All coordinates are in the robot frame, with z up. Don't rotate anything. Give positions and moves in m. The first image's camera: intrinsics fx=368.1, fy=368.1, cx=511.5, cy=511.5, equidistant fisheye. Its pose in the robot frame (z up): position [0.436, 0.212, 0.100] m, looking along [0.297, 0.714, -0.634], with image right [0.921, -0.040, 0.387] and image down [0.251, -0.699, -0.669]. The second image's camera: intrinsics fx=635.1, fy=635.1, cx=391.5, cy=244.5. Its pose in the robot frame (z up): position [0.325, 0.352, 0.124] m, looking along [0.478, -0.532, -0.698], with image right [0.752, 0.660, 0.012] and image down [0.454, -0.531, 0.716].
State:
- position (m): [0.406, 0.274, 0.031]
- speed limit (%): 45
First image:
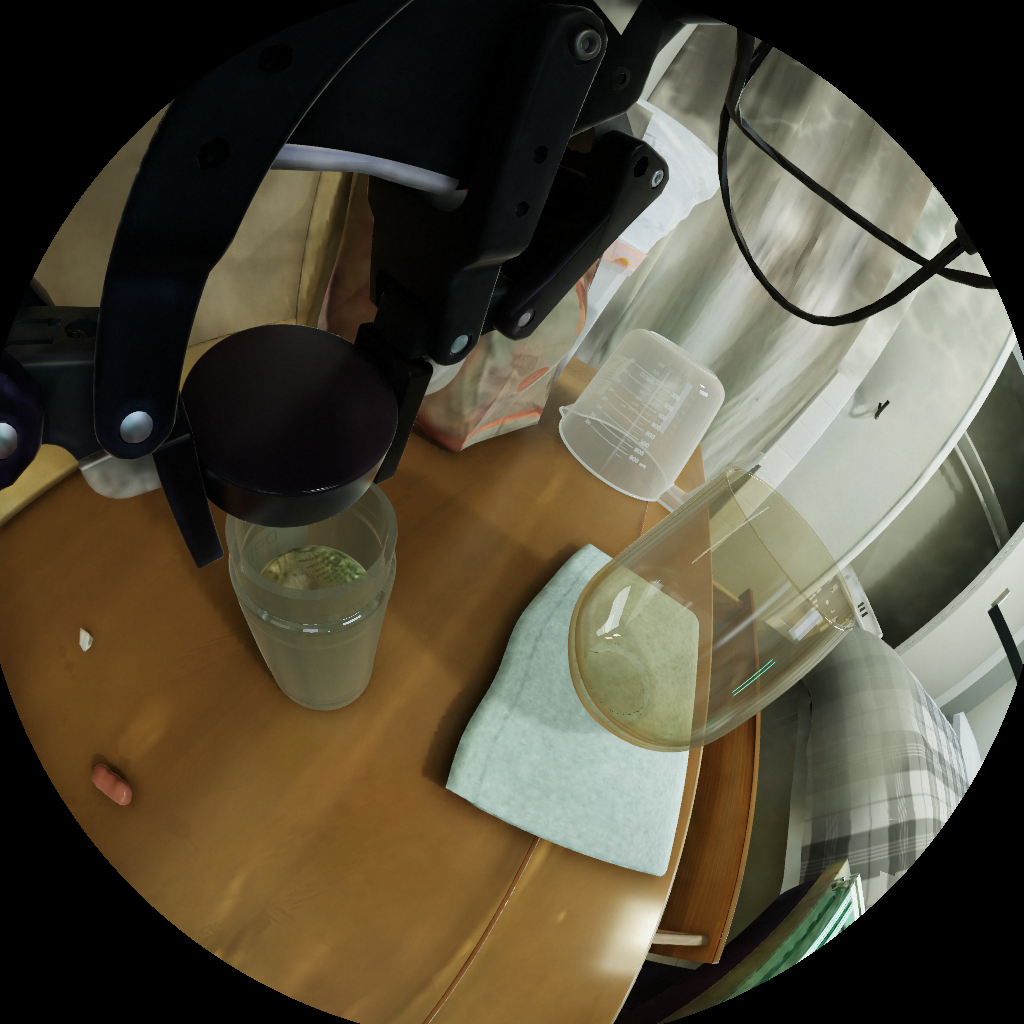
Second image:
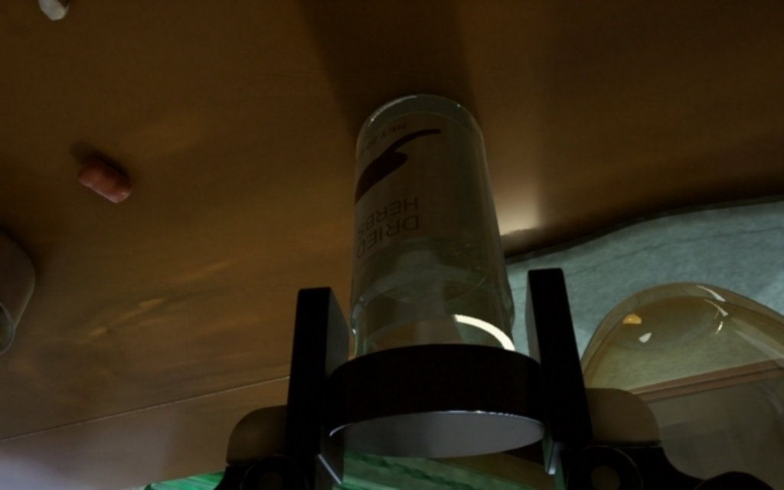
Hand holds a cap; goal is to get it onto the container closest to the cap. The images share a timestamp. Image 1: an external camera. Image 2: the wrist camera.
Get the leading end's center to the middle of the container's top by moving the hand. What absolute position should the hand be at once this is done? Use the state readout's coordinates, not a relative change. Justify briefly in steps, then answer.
Now at [0.406, 0.274, 0.031]
Move by [0.010, -0.010, -0.013]
x: 0.406 + 0.010 = 0.416
y: 0.274 - 0.010 = 0.264
z: 0.031 - 0.013 = 0.018
Final answer: [0.416, 0.264, 0.018]
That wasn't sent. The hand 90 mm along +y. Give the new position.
[0.406, 0.364, 0.031]
